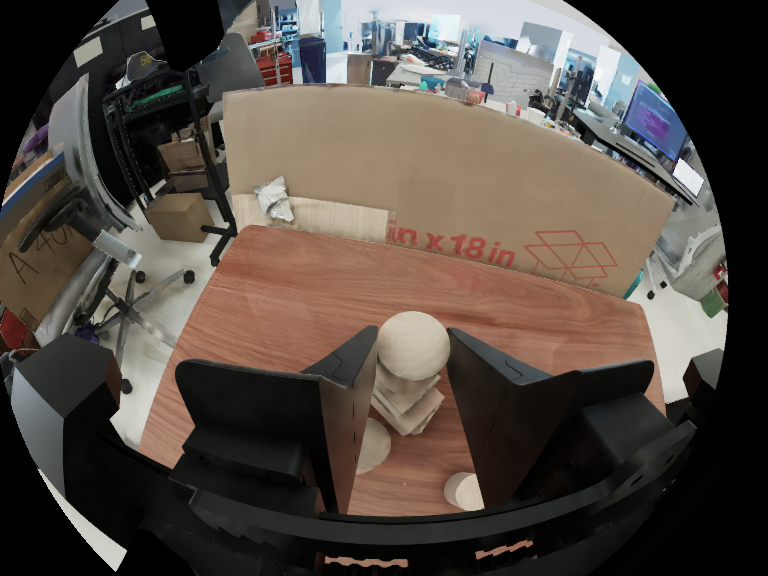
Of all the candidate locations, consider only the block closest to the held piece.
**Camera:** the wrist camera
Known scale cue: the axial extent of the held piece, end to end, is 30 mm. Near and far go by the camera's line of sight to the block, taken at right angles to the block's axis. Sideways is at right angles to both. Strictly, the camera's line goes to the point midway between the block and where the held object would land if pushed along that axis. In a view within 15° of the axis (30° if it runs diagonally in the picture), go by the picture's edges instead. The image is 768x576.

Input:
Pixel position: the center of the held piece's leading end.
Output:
(406, 366)

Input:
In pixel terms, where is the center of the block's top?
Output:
(402, 375)

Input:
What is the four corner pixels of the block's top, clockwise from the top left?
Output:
(361, 372), (403, 338), (441, 377), (401, 415)

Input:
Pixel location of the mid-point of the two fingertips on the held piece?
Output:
(409, 338)

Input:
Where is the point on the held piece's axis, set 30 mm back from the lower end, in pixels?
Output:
(414, 343)

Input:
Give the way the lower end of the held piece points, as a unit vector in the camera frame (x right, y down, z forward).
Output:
[-0.03, 0.55, 0.83]

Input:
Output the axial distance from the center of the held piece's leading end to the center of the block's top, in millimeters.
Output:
8.2 mm

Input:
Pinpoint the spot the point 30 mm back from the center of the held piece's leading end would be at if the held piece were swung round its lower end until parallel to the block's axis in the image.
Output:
(417, 342)

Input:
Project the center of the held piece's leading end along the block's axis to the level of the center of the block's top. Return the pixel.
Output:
(404, 371)

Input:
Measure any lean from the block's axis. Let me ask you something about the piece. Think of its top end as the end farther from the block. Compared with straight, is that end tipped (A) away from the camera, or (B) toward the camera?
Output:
B

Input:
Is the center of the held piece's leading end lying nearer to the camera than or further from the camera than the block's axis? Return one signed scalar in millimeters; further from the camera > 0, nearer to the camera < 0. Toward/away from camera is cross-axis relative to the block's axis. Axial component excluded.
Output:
2.6

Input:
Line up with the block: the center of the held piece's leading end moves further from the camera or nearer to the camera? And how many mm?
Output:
Nearer, 2.6 mm
